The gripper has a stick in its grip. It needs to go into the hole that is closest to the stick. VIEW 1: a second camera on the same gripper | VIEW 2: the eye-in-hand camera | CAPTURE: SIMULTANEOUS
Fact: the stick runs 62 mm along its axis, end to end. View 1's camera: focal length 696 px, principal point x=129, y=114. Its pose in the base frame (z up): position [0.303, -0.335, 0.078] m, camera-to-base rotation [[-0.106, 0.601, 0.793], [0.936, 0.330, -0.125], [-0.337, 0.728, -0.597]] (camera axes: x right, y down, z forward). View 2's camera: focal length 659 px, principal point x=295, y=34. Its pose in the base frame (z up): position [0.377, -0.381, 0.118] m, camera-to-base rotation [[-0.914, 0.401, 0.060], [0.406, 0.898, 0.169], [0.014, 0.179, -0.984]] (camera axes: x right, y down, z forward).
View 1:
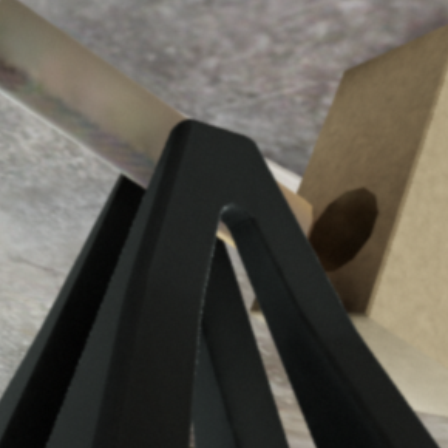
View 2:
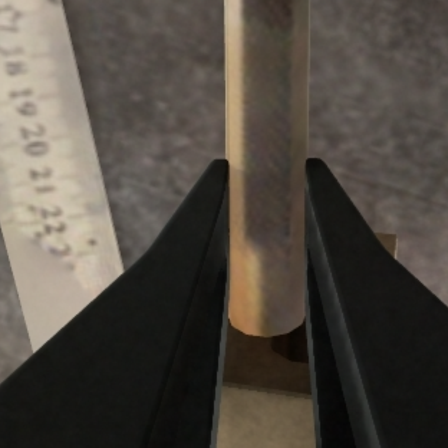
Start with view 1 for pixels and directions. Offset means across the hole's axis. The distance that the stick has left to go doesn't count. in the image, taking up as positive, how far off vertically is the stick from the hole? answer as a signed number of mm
-5.8 mm

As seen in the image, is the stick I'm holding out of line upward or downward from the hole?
downward

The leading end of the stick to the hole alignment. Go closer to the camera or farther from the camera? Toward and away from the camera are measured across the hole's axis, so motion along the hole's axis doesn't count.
closer

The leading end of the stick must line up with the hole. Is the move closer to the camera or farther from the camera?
closer

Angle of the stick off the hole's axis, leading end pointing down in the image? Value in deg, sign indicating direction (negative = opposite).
0
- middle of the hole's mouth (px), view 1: x=340, y=230
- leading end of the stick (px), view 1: x=284, y=233
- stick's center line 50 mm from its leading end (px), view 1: x=45, y=72
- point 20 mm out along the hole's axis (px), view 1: x=247, y=166
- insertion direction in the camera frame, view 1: [0.81, 0.54, 0.21]
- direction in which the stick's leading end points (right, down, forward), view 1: [0.81, 0.55, 0.21]
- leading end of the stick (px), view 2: x=267, y=313
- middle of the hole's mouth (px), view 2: x=312, y=334
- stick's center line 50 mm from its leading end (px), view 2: x=265, y=36
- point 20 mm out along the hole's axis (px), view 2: x=312, y=231
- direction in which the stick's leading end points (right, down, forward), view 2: [0.00, 0.98, 0.18]
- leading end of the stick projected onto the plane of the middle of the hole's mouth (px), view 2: x=267, y=338
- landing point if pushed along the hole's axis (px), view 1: x=306, y=248
